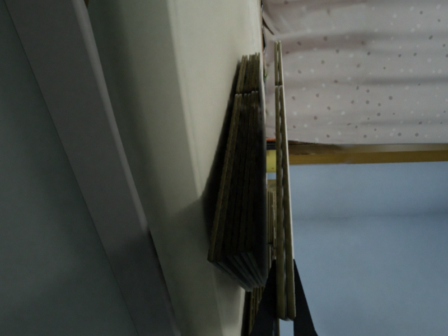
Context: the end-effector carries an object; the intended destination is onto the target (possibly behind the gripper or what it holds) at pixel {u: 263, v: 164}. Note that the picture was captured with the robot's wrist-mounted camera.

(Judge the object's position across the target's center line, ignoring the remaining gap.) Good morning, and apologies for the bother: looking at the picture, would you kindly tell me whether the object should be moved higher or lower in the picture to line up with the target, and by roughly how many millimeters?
Higher, by 8 mm
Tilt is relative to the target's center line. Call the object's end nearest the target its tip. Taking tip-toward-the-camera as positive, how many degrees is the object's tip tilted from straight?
-5 degrees
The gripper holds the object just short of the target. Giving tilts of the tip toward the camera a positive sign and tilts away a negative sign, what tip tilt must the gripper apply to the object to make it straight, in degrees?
+5°
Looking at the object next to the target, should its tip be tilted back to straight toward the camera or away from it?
Its tip should be tilted back toward the camera.
